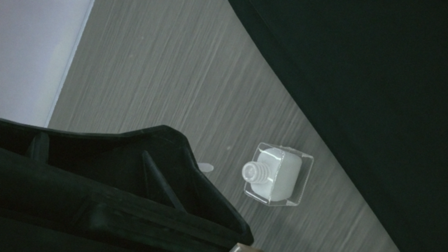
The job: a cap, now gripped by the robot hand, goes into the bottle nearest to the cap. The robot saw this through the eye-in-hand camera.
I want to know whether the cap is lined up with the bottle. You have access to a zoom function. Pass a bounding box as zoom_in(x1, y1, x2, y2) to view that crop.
zoom_in(160, 120, 260, 220)
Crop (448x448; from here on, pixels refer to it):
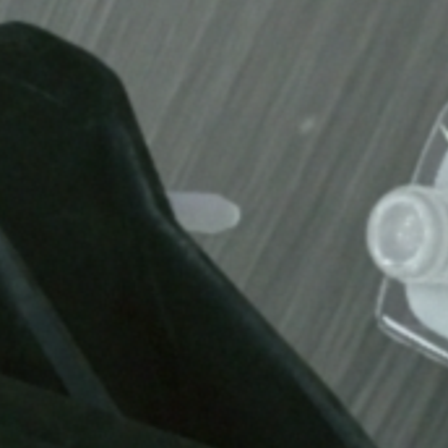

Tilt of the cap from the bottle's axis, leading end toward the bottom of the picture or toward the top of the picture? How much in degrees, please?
0 degrees

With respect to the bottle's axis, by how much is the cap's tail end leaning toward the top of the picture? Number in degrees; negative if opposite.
0

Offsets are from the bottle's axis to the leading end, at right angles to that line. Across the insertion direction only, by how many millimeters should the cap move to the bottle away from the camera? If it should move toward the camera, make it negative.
-3.1 mm
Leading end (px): [232, 215]
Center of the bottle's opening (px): [397, 232]
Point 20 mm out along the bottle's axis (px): [284, 221]
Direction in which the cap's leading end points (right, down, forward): [0.64, 0.14, 0.76]
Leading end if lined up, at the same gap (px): [251, 218]
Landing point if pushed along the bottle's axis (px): [377, 229]
